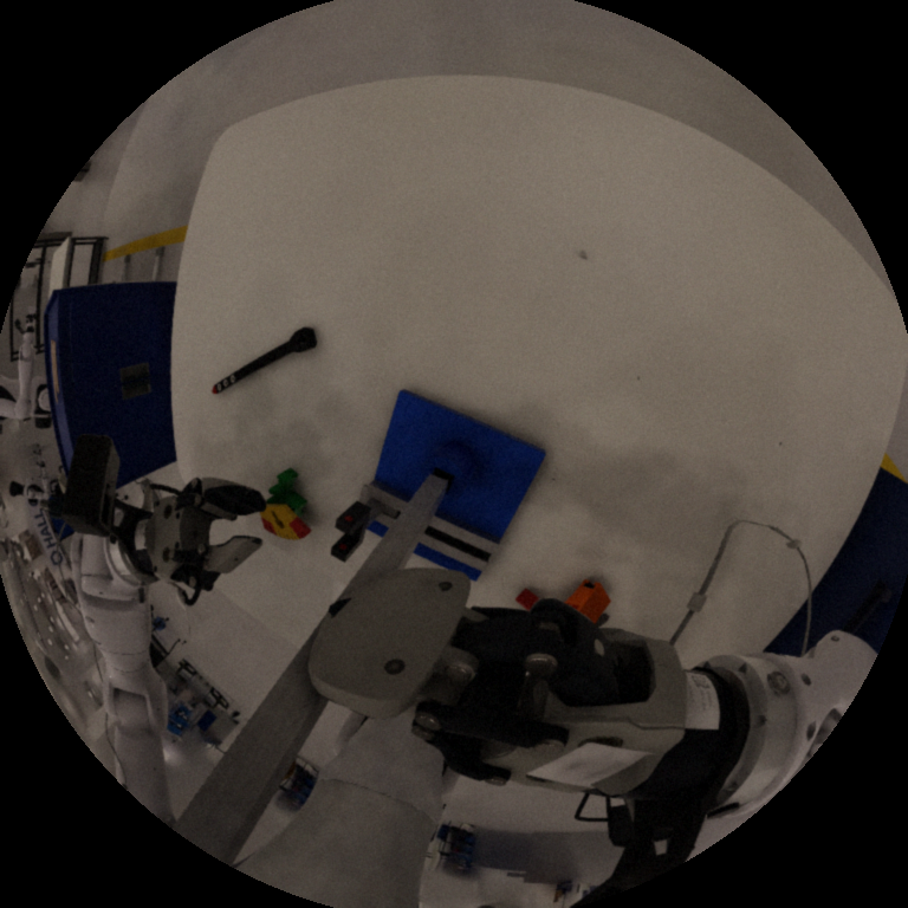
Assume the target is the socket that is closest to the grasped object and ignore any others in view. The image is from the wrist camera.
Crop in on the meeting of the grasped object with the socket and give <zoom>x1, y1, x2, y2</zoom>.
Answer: <zoom>380, 420, 500, 540</zoom>
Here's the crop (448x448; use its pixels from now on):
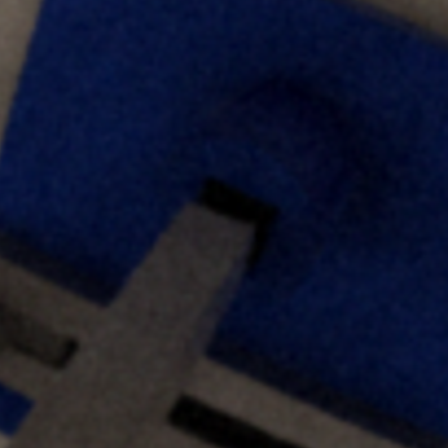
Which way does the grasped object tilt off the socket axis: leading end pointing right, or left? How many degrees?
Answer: Left, 2.2°
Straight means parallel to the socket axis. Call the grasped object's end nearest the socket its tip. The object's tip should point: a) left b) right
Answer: b
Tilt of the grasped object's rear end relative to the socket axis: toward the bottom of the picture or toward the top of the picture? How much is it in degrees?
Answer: Up, 0.3°
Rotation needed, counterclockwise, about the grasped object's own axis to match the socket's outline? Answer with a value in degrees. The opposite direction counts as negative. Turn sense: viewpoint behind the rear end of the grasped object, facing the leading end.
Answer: -5.3
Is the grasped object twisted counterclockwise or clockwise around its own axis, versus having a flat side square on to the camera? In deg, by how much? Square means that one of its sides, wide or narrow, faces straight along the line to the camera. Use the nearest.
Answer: Counterclockwise, 15.2°
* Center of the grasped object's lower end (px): x=212, y=245
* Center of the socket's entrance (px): x=229, y=226
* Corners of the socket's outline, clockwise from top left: x=206, y=177, x=278, y=210, x=252, y=273, x=183, y=241
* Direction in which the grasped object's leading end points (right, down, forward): [0.21, -0.32, 0.92]
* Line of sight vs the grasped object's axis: 28.9°
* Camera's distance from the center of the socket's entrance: 23.4 cm
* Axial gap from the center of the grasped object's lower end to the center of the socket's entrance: 9.7 mm
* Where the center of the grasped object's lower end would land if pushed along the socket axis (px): x=227, y=224
